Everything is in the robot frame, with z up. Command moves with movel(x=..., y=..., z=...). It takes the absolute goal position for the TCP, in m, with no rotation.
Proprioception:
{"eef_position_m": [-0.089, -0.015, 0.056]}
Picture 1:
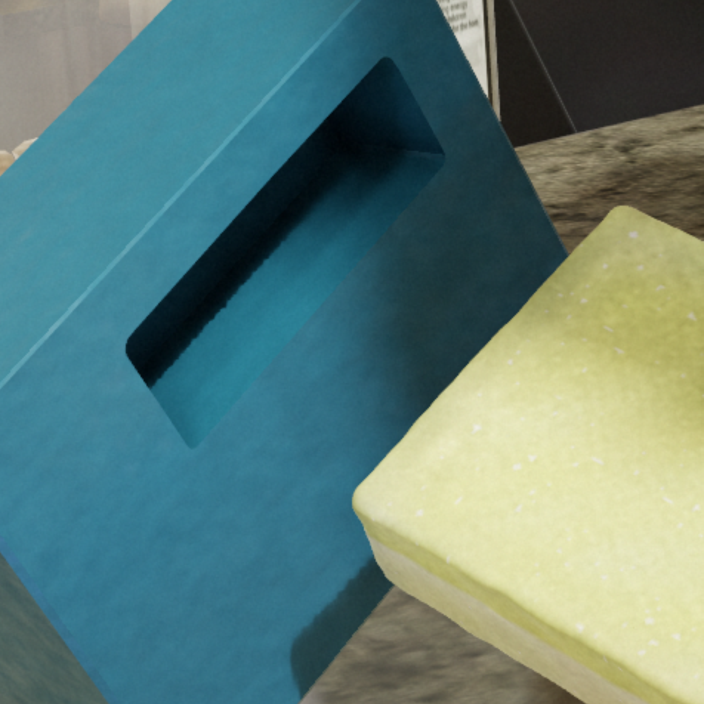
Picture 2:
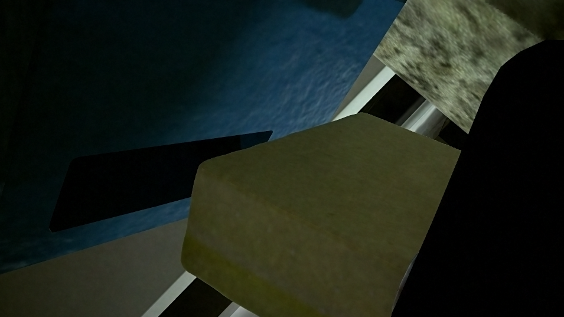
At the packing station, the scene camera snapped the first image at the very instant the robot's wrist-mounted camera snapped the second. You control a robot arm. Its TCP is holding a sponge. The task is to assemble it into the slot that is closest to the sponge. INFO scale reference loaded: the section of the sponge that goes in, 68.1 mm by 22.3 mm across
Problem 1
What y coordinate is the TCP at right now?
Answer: -0.015

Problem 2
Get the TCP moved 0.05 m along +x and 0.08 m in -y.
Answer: movel(x=-0.039, y=-0.095, z=0.056)
